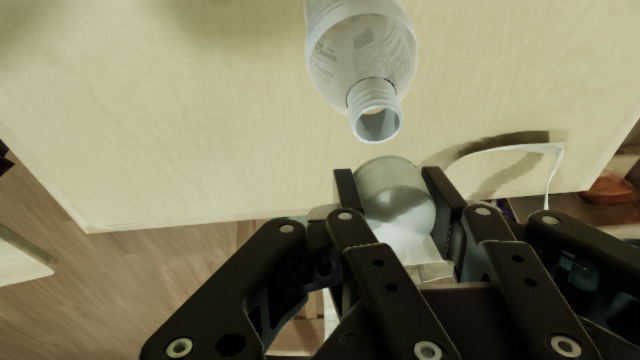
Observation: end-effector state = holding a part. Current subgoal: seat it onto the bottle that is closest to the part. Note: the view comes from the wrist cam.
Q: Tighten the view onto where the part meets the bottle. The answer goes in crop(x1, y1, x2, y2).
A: crop(260, 90, 490, 320)
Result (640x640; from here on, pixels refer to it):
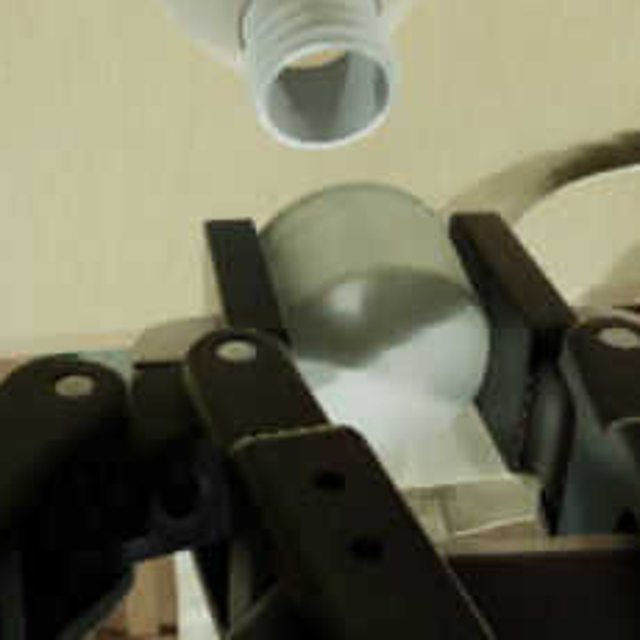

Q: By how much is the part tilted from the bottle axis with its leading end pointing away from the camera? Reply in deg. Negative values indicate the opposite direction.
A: 17
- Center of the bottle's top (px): (327, 97)
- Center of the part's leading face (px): (348, 273)
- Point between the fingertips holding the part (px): (346, 273)
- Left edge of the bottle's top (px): (256, 115)
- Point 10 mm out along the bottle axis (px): (336, 137)
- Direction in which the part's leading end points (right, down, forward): [-0.05, -0.52, 0.85]
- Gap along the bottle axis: 39.4 mm
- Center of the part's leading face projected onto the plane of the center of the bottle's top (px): (309, 101)
